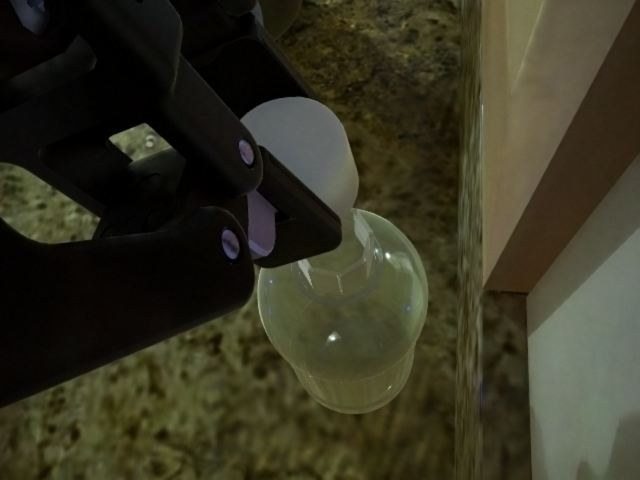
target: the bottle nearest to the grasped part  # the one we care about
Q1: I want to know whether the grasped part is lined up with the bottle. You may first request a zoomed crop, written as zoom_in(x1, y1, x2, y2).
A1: zoom_in(200, 100, 450, 350)
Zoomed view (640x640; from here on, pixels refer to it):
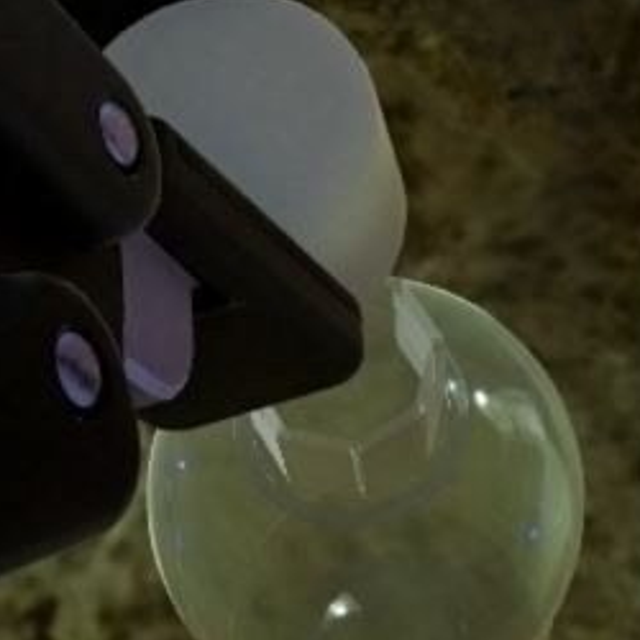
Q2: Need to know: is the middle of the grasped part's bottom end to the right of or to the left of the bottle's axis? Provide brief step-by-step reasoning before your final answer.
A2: Bottom at (260, 223), bottle at (340, 356)
Gap along the axis ≈ 23.7 mm
Pushed straight on, it lands at (286, 326)
Its miss has a component of 46.5 px left
Scale that way ≈ 9.2 px/mm
Offset = 46.5 / 9.2 = 5.1 mm
Final answer: left
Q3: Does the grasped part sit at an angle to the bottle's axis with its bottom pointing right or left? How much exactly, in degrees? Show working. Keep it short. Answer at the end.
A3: Bottom at (260, 223)
10 mm back along its center line: (236, 170)
If it were straight, that would be at (246, 170)
The difference has a component of 10.7 px left
At about 11.29 px/mm, that's 10.7 / 11.29 = 0.9 mm
Its upper end leans asin(0.9 / 10) = 5° that way, so its bottom points right
Final answer: right, 5°
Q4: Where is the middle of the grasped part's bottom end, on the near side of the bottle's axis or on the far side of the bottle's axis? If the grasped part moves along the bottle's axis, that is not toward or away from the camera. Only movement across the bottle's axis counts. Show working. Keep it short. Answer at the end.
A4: Bottom at (260, 223), bottle at (340, 356)
Gap along the axis ≈ 23.7 mm
Pushed straight on, it lands at (286, 326)
Its miss has a component of 40.1 px to the far side
Scale that way ≈ 8.38 px/mm
Offset = 40.1 / 8.38 = 4.8 mm
Final answer: far side
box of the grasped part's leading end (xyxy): [119, 97, 406, 359]
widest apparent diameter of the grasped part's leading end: 294 px
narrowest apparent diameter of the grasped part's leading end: 253 px
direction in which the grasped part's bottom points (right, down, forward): [0.19, 0.39, 0.90]
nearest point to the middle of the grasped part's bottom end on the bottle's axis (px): (322, 256)
